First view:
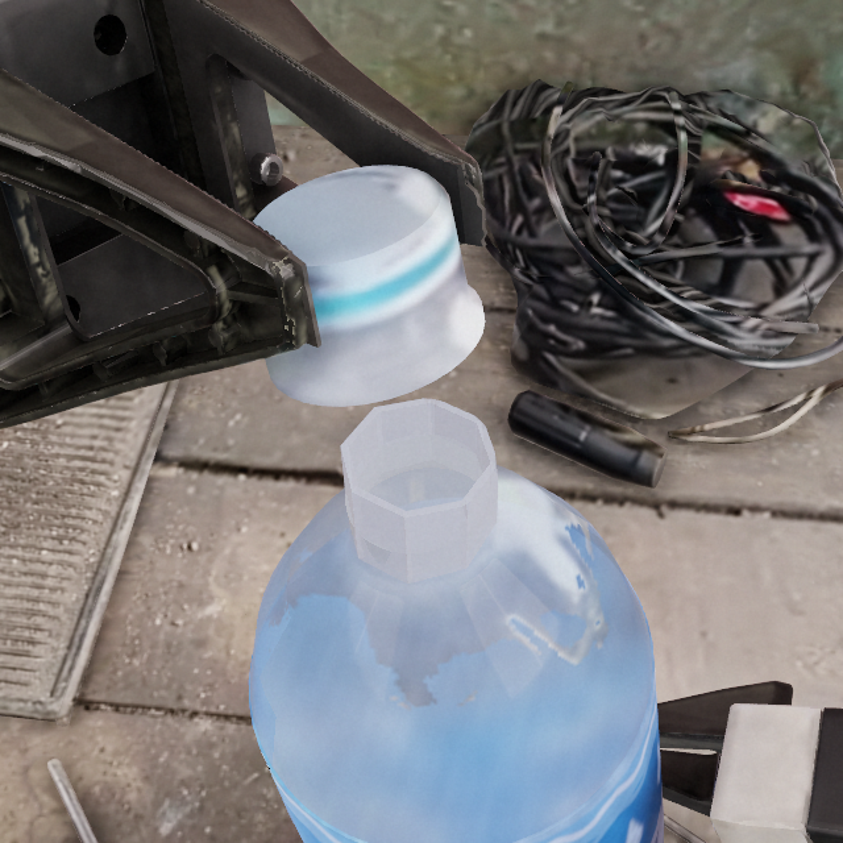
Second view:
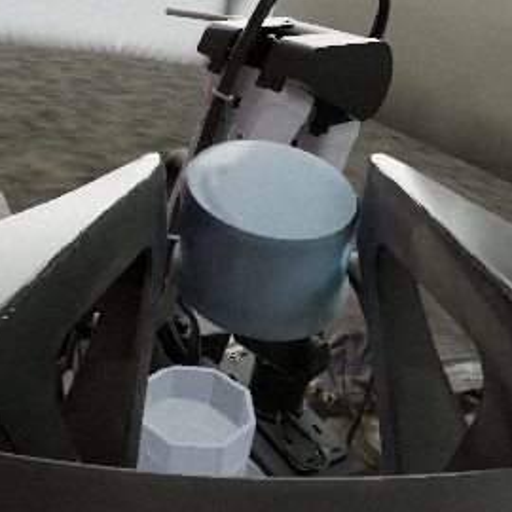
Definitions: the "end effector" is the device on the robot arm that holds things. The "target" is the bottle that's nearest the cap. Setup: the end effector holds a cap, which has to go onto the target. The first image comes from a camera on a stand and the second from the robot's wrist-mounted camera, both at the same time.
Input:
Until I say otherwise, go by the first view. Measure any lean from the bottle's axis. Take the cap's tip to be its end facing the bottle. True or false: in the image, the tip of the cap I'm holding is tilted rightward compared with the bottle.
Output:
True
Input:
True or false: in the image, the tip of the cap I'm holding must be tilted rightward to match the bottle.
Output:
False
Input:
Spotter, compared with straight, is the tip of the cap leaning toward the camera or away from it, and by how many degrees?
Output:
Toward the camera, 12°
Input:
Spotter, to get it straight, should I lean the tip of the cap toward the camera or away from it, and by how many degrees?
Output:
Away from the camera, 12°
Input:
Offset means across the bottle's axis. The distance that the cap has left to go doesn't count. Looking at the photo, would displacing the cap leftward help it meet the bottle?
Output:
No
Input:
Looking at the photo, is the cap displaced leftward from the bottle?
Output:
Yes
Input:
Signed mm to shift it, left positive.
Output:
-6.0 mm
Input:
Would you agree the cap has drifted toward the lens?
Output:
Yes
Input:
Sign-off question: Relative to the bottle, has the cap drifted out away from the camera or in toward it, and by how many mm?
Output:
In toward the camera, 5.6 mm
